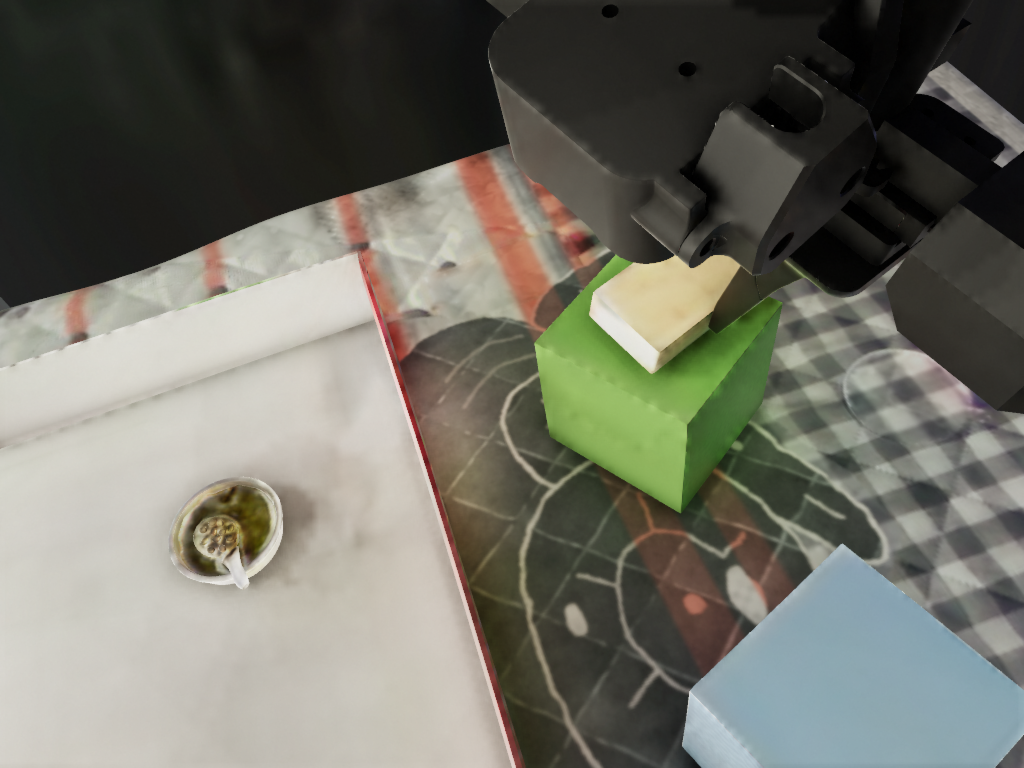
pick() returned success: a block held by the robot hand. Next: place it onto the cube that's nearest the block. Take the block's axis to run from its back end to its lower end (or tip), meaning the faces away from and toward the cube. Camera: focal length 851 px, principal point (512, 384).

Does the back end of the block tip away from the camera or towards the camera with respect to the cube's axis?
Towards
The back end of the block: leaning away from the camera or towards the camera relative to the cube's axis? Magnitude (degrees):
Towards, 6°
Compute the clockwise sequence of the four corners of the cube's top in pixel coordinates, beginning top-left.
(632, 234), (784, 301), (687, 426), (532, 341)
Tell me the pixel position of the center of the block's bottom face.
(683, 295)
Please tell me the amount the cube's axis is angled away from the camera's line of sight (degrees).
40°
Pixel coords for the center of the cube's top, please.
(657, 322)
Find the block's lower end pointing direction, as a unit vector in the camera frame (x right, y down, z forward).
[-0.03, 0.49, 0.87]
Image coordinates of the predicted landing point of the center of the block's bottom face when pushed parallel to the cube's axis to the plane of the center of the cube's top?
(683, 307)
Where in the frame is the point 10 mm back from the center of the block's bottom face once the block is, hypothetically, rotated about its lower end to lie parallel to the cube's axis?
(685, 275)
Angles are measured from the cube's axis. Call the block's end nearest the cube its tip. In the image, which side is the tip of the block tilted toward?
Left
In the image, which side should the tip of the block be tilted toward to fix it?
Right
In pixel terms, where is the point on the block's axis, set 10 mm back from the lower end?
(690, 278)
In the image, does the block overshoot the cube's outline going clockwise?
Yes.
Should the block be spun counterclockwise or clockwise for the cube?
Counterclockwise
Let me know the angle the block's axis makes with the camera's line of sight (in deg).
37°
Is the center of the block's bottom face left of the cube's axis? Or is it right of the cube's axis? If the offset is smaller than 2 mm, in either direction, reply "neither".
Right
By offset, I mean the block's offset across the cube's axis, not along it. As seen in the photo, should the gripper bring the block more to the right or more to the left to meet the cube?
It should bring it more to the left.
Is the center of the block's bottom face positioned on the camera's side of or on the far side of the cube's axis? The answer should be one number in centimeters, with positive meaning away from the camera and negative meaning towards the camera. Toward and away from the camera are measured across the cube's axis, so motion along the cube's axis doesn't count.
0.7
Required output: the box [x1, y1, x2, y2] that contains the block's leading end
[587, 223, 777, 376]
